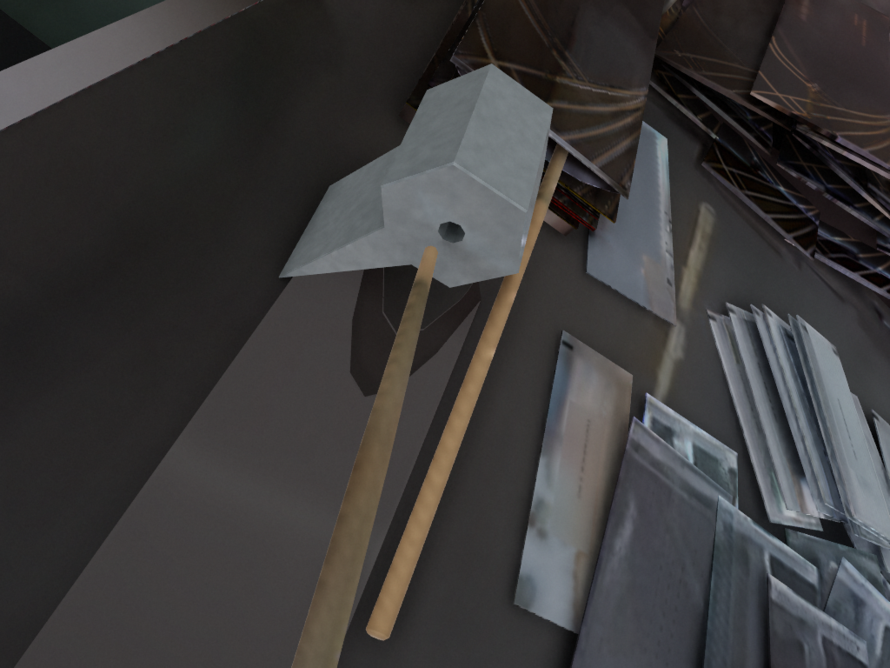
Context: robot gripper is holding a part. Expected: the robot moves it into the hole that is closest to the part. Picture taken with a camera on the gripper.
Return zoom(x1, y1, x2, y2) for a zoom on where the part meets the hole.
zoom(340, 170, 510, 340)
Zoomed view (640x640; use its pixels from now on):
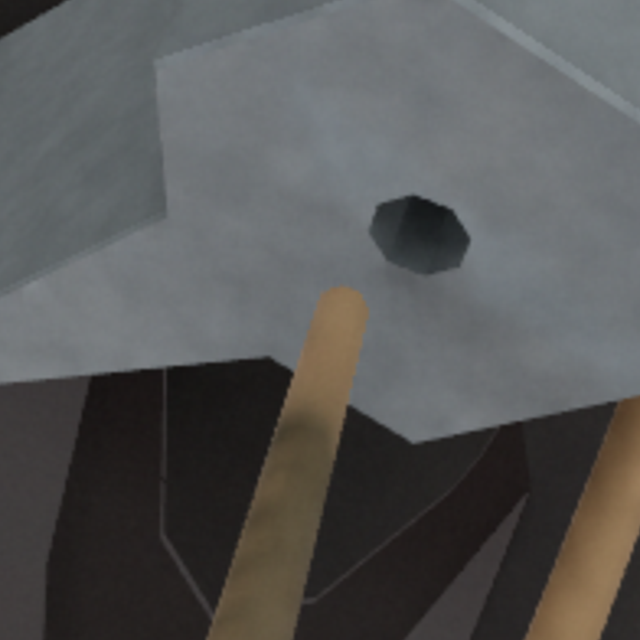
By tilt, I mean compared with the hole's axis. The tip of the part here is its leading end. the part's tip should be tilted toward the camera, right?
yes
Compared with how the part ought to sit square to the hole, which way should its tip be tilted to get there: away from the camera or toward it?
Toward it
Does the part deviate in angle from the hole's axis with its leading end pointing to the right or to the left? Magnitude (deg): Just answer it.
left, 3 degrees
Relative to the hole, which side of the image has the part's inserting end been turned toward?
Left
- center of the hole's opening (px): [419, 235]
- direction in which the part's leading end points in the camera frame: [0.13, -0.63, 0.77]
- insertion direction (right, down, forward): [0.24, -0.76, 0.61]
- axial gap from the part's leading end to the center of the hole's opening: 6.9 mm
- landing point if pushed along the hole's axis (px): [373, 223]
